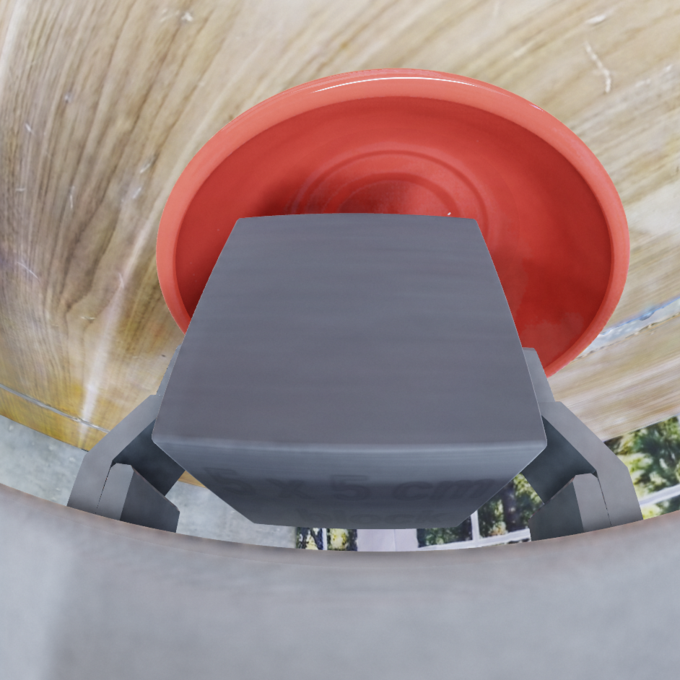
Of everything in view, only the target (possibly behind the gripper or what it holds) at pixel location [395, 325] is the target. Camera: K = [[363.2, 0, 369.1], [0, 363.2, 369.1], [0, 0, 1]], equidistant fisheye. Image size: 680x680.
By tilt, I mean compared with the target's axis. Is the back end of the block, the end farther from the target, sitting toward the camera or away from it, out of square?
Toward the camera

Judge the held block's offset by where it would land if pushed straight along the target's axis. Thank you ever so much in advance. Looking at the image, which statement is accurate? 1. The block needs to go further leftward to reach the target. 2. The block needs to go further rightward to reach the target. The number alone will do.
2

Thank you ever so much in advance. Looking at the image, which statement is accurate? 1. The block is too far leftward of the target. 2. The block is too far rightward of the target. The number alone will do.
1

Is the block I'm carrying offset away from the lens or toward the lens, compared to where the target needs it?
It's offset toward the lens.
